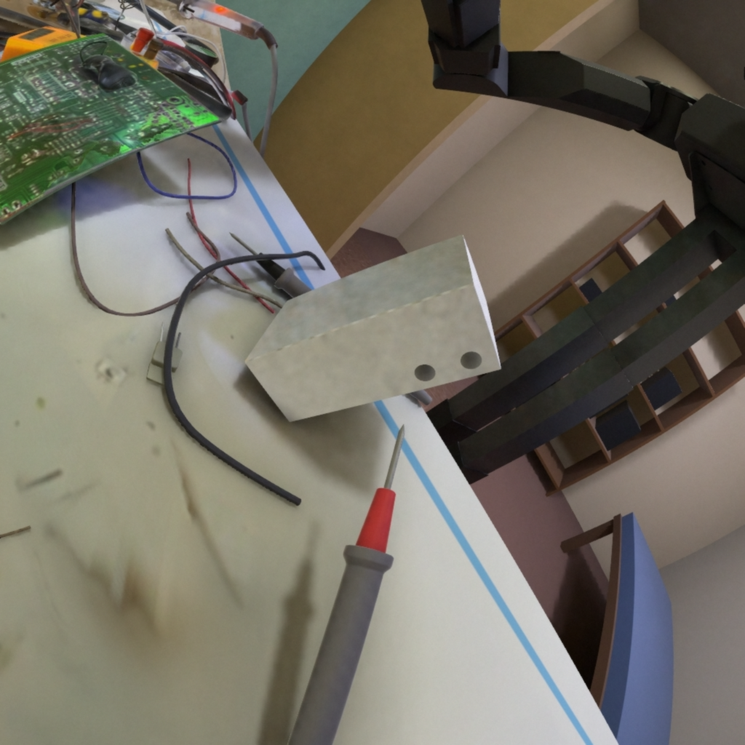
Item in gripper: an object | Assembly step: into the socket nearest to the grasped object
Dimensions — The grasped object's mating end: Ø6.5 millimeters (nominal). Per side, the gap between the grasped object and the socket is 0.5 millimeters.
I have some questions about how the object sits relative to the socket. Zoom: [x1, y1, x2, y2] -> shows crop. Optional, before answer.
[300, 330, 480, 510]
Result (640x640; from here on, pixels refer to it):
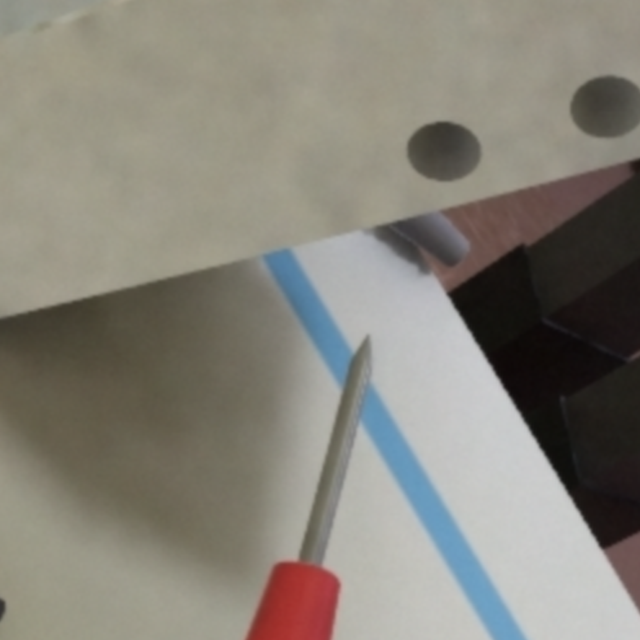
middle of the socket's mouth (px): [444, 152]
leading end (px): [369, 332]
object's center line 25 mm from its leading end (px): [297, 606]
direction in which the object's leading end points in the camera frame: [0.26, -0.81, 0.53]
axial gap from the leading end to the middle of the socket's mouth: 24.6 mm
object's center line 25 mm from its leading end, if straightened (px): [338, 572]
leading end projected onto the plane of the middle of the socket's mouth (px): [390, 156]
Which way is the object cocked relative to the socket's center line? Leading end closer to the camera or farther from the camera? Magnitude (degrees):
closer, 18 degrees
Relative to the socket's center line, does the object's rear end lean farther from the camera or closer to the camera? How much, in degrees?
farther, 18 degrees
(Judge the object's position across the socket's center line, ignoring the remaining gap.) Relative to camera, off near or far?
Far
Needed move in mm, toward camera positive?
1.2 mm
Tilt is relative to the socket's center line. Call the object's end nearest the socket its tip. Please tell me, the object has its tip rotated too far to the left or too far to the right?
Too far to the right.
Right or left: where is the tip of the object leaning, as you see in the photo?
right
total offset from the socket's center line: 5.4 mm
